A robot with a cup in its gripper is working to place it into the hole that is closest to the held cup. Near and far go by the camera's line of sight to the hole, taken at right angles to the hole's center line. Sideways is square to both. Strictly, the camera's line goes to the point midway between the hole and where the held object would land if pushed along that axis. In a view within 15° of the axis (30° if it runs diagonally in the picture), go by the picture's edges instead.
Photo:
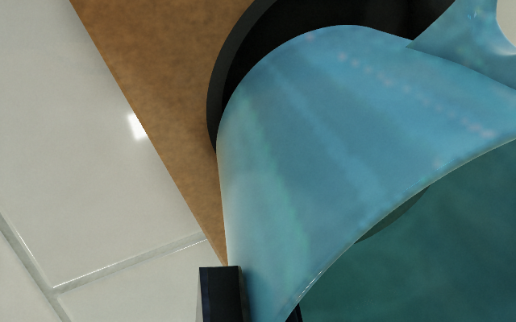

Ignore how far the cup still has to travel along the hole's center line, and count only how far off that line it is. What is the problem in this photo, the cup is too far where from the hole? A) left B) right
A
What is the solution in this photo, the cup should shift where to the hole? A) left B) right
B
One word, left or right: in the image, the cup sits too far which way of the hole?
left
